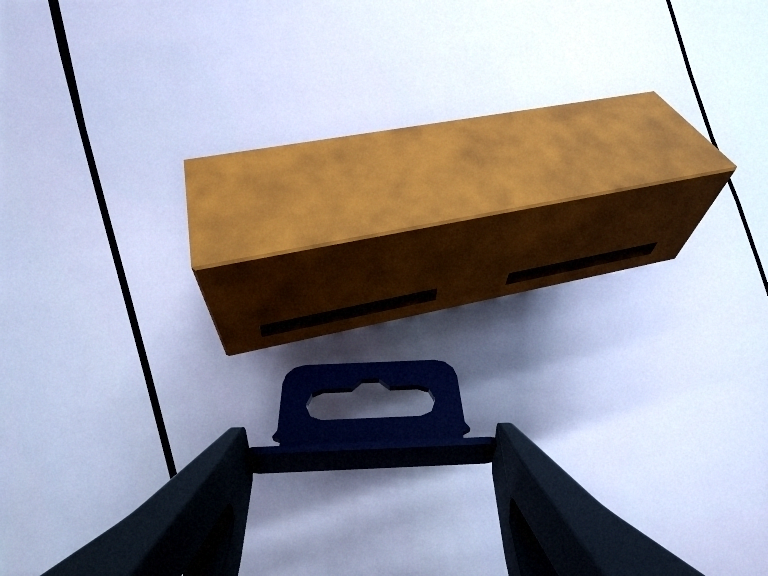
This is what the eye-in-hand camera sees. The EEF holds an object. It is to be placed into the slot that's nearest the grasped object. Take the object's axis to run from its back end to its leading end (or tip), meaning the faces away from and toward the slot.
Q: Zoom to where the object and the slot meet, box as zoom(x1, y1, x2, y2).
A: zoom(170, 180, 520, 530)
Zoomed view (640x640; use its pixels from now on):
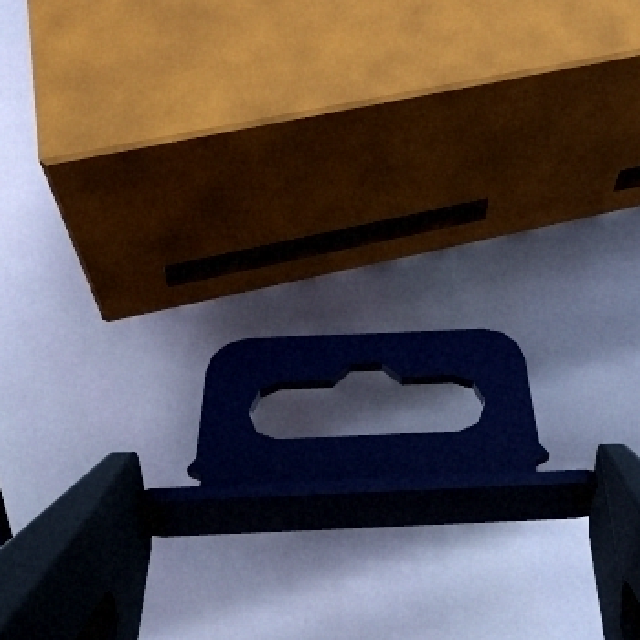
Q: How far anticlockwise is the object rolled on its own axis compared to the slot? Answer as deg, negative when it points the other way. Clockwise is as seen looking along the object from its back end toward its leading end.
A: 1
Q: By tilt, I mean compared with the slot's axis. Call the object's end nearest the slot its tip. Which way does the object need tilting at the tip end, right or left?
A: Left
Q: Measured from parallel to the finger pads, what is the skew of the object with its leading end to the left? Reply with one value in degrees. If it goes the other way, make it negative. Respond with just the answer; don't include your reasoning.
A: 1
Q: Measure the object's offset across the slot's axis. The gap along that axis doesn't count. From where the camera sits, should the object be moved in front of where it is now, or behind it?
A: in front
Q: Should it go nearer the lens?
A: Yes
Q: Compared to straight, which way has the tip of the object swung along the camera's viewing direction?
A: Away from the camera
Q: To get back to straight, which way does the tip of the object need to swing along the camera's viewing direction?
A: Toward the camera
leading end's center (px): (365, 337)
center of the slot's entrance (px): (331, 241)
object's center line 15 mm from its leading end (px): (368, 438)
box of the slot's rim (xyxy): [162, 198, 489, 287]
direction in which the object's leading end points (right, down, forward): [-0.04, -0.72, 0.69]
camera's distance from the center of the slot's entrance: 12.7 cm
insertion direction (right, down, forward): [-0.27, -0.75, 0.60]
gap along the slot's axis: 0.0109 m
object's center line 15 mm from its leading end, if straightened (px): (396, 440)
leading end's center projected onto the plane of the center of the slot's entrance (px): (345, 271)
